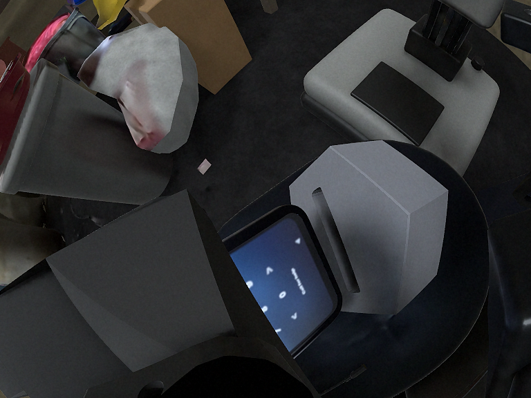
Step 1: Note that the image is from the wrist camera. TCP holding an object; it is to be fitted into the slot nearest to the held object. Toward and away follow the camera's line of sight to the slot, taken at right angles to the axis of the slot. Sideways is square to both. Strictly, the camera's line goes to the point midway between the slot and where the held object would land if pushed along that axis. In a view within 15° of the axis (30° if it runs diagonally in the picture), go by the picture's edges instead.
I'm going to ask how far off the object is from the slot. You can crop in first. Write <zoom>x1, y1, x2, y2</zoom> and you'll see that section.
<zoom>200, 130, 420, 350</zoom>
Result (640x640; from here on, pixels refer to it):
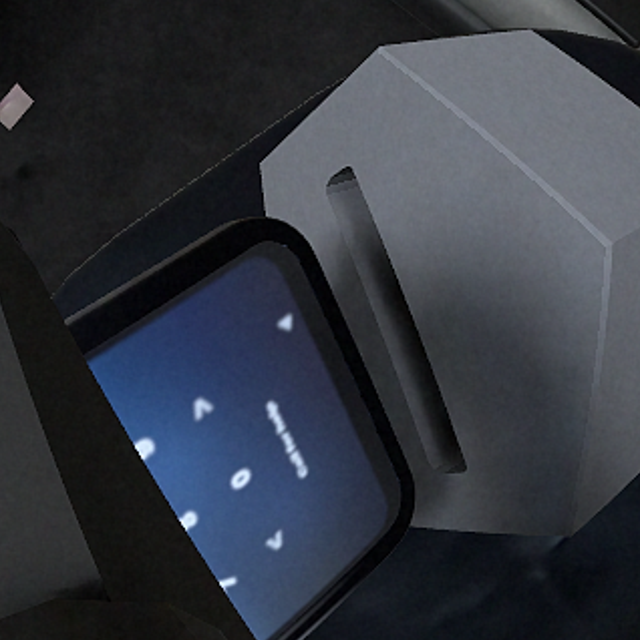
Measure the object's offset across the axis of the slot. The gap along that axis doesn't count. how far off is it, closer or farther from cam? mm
closer, 20.7 mm
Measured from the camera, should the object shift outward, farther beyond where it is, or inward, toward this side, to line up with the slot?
Outward
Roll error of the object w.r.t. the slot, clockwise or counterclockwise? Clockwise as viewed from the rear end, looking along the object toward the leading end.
Clockwise
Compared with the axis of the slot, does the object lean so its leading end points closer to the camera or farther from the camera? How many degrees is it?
2° farther
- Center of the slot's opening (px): (396, 324)
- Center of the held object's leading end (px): (355, 369)
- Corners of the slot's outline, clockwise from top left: (322, 184), (349, 162), (468, 472), (432, 473)
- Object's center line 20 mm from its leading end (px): (289, 426)
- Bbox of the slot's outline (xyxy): [322, 162, 468, 473]
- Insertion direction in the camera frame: [0.89, -0.23, 0.40]
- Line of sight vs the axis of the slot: 53°
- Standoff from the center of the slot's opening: 29.8 mm
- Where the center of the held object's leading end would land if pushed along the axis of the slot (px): (453, 323)
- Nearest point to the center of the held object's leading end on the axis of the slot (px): (302, 363)
